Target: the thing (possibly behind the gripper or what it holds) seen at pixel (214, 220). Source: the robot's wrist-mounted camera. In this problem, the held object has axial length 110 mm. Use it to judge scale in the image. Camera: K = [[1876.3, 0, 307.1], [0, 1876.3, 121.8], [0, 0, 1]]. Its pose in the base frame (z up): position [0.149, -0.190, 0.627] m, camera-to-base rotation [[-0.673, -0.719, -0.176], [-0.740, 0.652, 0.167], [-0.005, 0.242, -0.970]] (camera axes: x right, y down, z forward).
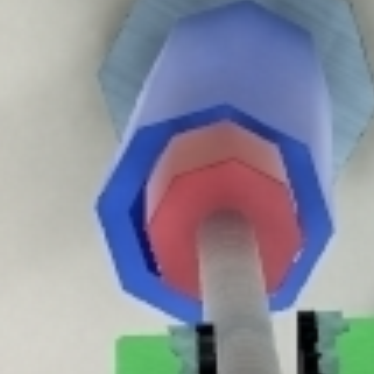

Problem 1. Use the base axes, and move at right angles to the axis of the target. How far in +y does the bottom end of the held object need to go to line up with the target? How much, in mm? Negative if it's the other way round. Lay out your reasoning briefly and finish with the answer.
Move right ≈ 0.0 mm, along [-0.80, -0.60, 0.00]
Move away from the camera ≈ 5.3 mm, along [-0.60, 0.80, 0.00]
y: 0.0 × -0.6 + 5.3 × 0.8 = 4.2 mm
Answer: 4.2
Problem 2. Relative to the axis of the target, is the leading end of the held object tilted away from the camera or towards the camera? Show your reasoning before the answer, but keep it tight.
Leading end at (219, 190)
50 mm back along its center line: (236, 313)
If it were straight, that would be at (195, 322)
The difference has a component of 14.8 px towards the camera
At about 8.93 px/mm, that's 14.8 / 8.93 = 1.7 mm
Its rear end leans asin(1.7 / 50) = 2° that way, so its leading end points away from the camera
Answer: away
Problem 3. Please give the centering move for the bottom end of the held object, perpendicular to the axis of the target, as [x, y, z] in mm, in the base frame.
[-3.2, 4.2, 0.0]
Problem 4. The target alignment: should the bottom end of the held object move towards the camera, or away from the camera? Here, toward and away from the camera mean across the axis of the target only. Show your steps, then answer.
Leading end at (219, 190), target at (214, 220)
Gap along the axis ≈ 3.8 mm
Pushed straight in, it lands at (221, 182)
Its miss has a component of 37.8 px towards the camera
Scale that way ≈ 7.16 px/mm
Offset = 37.8 / 7.16 = 5.3 mm
Answer: away
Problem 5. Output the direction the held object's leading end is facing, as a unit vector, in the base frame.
[0.04, 0.08, -1.00]
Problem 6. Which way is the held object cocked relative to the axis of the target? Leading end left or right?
left
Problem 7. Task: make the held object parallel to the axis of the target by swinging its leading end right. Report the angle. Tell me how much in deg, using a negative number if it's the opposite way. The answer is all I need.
5
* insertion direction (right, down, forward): [0.01, -0.24, 0.97]
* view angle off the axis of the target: 17°
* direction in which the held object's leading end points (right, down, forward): [-0.08, -0.22, 0.97]
